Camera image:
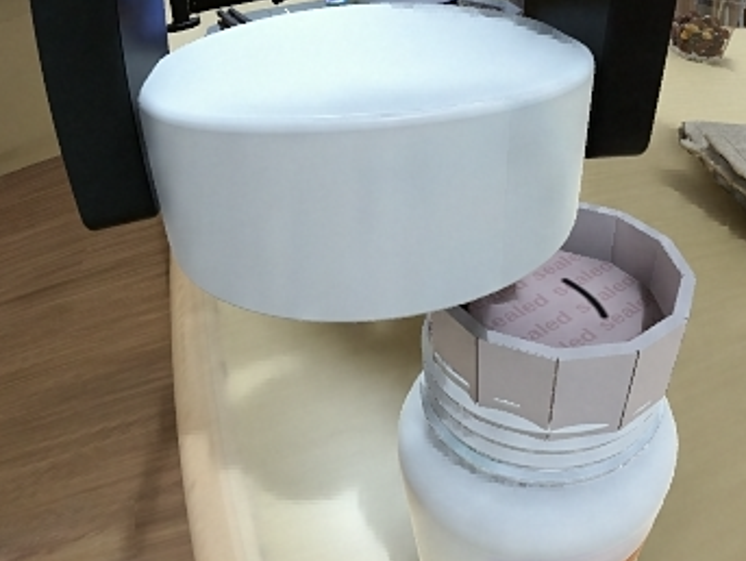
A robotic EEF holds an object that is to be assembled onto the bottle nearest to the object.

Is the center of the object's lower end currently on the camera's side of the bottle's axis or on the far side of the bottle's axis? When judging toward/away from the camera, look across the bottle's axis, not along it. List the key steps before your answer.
Bottom at [371, 192], bottle at [561, 262]
Gap along the axis ≈ 16.9 mm
Pushed straight on, it lands at [384, 312]
Its miss has a component of 49.6 px towards the camera
Scale that way ≈ 4.63 px/mm
Offset = 49.6 / 4.63 = 10.7 mm
=> Camera's side
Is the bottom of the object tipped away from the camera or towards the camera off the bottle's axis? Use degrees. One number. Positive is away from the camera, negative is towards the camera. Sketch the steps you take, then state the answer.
If it were straight, the object would be seen about 62° from end-on
It's seen about 63° from end-on
Its tail end leans 63 - 62 = 1° away from the camera, so its bottom points towards the camera
=> -1
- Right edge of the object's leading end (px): [574, 197]
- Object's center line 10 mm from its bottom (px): [366, 105]
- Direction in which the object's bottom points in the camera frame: [-0.07, 0.76, 0.65]
